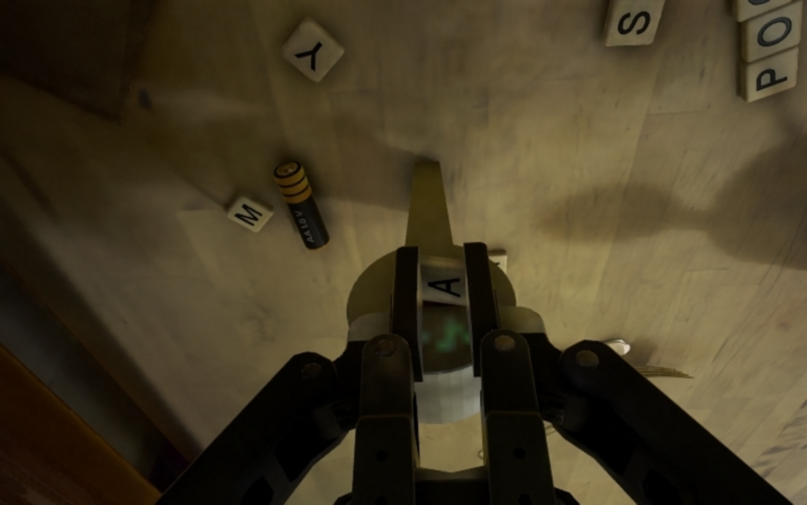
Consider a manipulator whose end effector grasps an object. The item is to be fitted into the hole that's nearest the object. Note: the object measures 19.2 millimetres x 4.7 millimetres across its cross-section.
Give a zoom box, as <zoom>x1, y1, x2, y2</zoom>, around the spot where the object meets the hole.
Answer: <zoom>380, 200, 550, 370</zoom>
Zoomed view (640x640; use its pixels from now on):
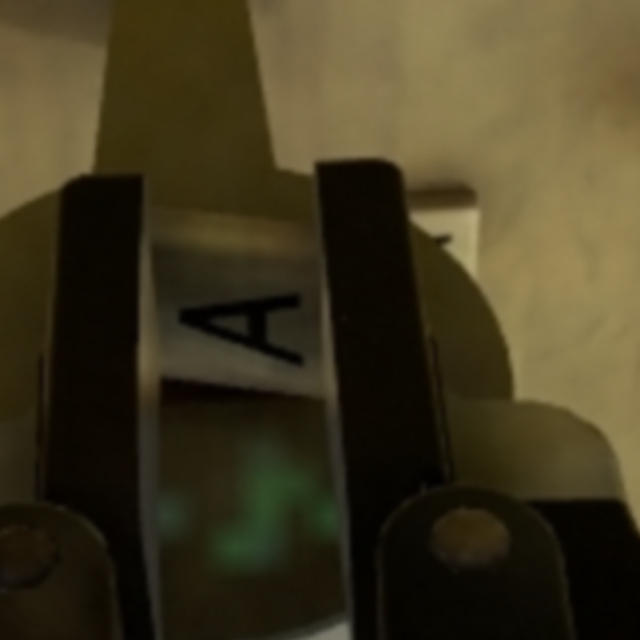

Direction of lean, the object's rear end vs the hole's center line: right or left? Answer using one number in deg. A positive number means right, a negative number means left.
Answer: 0

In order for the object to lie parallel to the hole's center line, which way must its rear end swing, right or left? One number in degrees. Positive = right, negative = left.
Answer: 0

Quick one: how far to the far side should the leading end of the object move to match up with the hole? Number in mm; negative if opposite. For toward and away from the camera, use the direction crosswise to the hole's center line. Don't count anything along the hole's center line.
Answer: 3.1

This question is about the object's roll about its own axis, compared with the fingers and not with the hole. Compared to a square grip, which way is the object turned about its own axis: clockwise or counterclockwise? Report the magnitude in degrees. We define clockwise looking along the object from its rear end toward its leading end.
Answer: 13° clockwise

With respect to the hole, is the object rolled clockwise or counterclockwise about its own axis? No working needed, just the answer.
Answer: clockwise
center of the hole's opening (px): (187, 375)
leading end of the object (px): (244, 372)
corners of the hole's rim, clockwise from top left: (83, 358), (292, 348), (295, 394), (82, 403)
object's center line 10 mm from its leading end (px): (241, 303)
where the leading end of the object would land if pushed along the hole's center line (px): (246, 397)
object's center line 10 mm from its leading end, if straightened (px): (240, 300)
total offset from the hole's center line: 6.2 mm
